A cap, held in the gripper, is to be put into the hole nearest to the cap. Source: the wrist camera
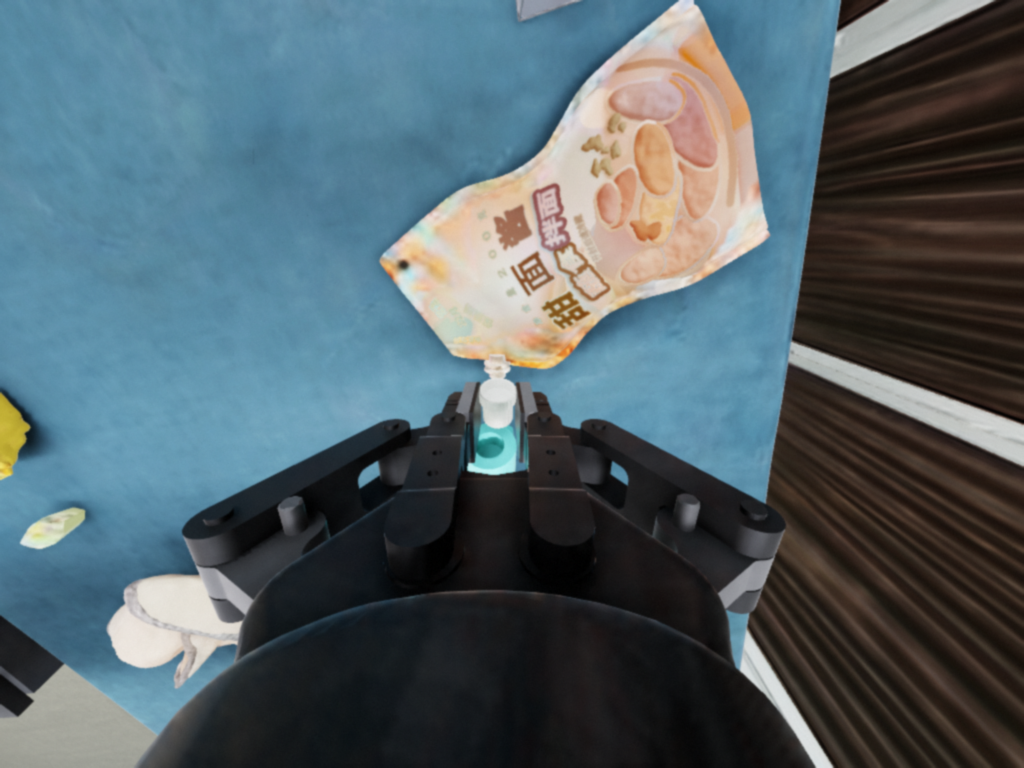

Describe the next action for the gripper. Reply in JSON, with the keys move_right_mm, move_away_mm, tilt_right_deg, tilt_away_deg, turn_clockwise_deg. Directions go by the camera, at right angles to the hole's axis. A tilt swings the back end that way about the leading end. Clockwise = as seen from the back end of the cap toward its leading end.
{"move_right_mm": -4.9, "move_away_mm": -8.3, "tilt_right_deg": 0, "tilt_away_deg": -5, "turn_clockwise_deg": 0}

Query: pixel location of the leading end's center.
(498, 417)

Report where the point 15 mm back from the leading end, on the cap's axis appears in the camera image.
(497, 396)

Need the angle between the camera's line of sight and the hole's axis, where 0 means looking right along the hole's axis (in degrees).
32.1°

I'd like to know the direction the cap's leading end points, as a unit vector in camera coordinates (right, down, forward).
[-0.02, 0.74, 0.67]

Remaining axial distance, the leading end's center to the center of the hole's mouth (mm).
11 mm

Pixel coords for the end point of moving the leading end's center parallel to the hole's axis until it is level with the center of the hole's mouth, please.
(498, 430)

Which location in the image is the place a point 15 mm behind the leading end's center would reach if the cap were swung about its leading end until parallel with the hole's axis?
(497, 398)
